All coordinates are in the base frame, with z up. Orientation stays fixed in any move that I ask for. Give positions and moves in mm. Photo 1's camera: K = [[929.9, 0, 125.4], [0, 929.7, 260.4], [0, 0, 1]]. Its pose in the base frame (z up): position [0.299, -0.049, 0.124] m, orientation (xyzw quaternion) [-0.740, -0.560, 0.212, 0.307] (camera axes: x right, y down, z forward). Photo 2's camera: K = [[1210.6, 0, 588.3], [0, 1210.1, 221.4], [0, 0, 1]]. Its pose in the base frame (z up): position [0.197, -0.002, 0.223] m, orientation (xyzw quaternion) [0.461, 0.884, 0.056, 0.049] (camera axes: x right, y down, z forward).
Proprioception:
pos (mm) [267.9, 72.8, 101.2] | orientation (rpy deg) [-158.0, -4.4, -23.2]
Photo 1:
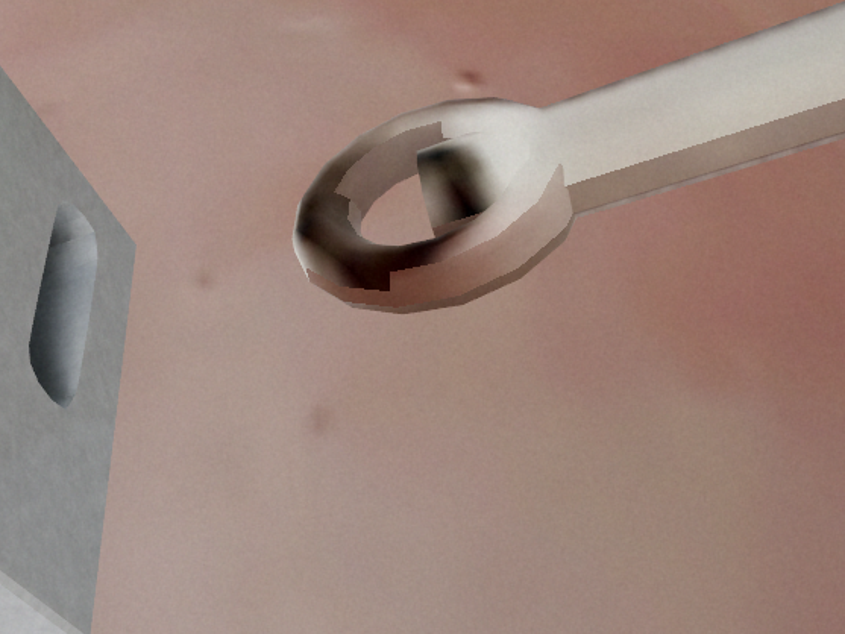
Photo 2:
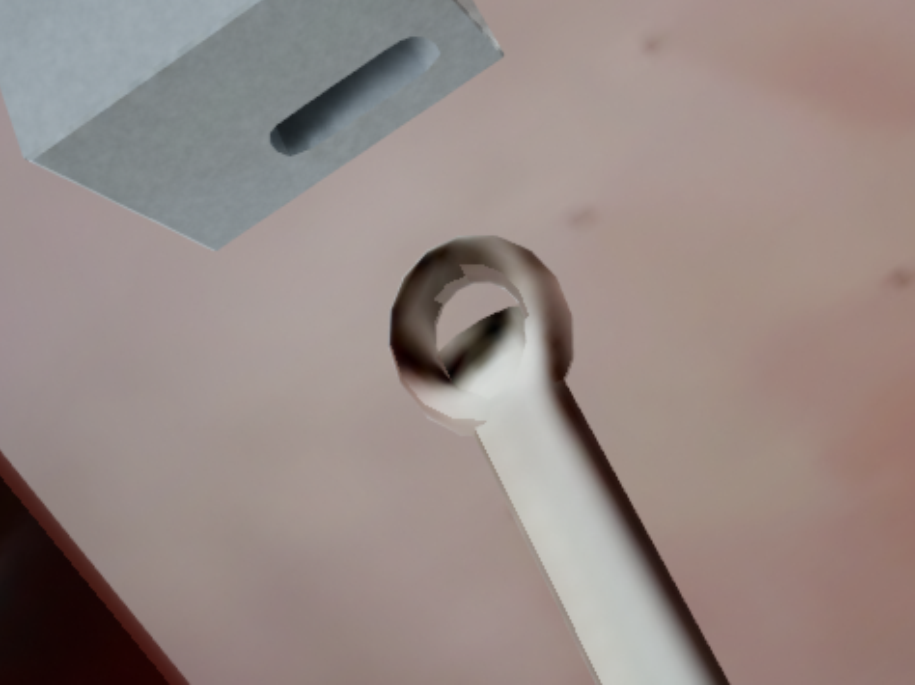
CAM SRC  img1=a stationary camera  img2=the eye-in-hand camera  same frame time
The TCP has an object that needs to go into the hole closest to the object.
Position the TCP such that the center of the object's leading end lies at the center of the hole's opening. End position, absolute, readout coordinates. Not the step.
[258.3, 49.7, 89.1]
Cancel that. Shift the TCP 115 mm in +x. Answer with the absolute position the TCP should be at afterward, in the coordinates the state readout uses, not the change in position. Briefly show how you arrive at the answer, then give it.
Now at [267.9, 72.8, 101.2]
Move by [115.0, 0.0, 0.0]
x: 267.9 + 115.0 = 382.9
y: 72.8 + 0.0 = 72.8
z: 101.2 + 0.0 = 101.2
Answer: [382.9, 72.8, 101.2]
